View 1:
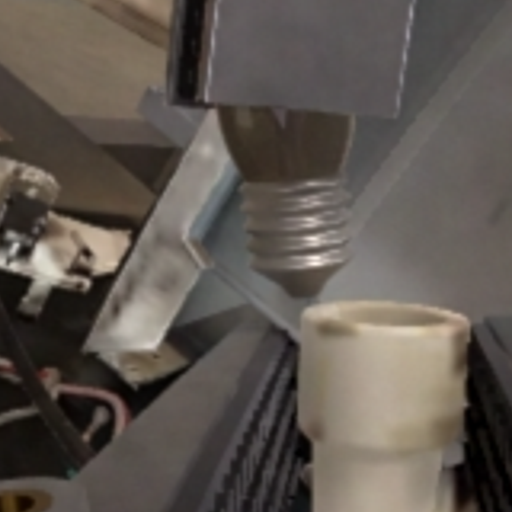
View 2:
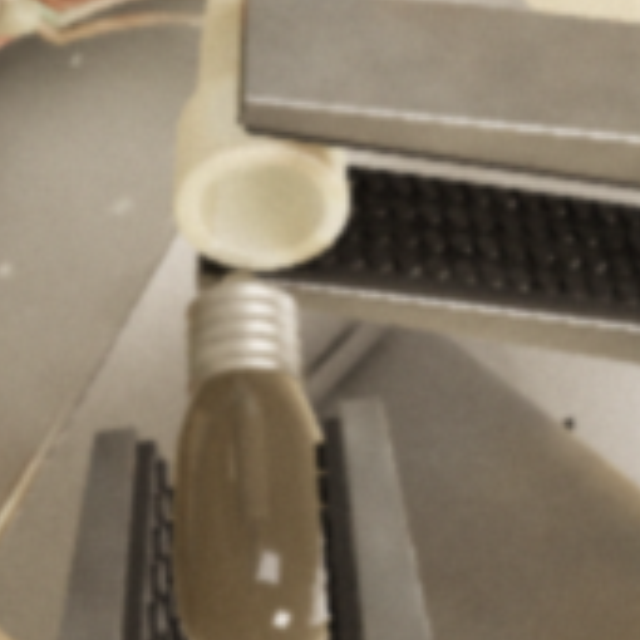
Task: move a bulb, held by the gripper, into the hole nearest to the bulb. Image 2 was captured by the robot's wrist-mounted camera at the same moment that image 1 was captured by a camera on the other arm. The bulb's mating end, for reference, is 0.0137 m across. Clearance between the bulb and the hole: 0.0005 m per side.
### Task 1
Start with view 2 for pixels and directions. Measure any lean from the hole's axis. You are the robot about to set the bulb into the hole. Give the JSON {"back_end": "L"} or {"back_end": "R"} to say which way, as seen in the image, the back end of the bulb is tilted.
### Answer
{"back_end": "R"}

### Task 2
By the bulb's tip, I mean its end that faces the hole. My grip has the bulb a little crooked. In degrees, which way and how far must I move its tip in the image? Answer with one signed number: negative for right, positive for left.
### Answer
-3°

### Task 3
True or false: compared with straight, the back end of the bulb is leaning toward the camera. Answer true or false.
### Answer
false

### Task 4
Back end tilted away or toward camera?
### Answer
away

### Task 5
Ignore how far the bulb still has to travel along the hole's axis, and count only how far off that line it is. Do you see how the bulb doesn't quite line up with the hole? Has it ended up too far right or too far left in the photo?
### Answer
It's ended up too far left.

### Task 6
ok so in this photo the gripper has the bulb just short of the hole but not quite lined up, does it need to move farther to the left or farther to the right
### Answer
farther to the right

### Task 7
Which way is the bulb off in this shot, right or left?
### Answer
It's off to the left.

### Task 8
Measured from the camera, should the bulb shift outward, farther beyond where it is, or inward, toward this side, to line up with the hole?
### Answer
Inward
